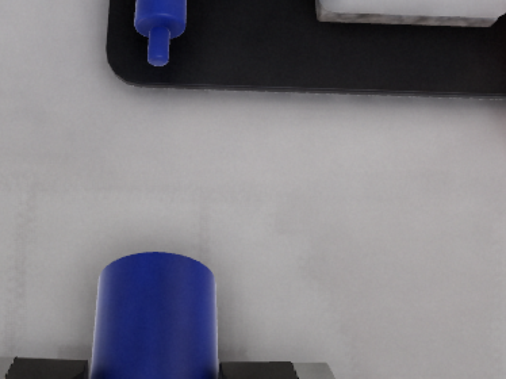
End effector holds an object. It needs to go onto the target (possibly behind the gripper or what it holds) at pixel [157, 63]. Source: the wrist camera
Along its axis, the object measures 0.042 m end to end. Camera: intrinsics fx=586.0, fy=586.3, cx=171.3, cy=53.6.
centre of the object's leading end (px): x=157, y=284
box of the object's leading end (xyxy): [98, 251, 216, 312]
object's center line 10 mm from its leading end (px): x=155, y=347
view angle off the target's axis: 65°
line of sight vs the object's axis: 61°
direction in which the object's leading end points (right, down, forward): [0.01, -0.64, 0.77]
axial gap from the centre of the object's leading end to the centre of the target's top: 43 mm
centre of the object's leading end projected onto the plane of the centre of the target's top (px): x=165, y=45

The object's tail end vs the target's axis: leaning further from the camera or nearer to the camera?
nearer

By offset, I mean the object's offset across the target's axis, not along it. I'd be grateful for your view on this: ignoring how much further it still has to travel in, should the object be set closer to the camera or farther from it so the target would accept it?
farther

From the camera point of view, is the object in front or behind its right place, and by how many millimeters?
In front, 8 mm
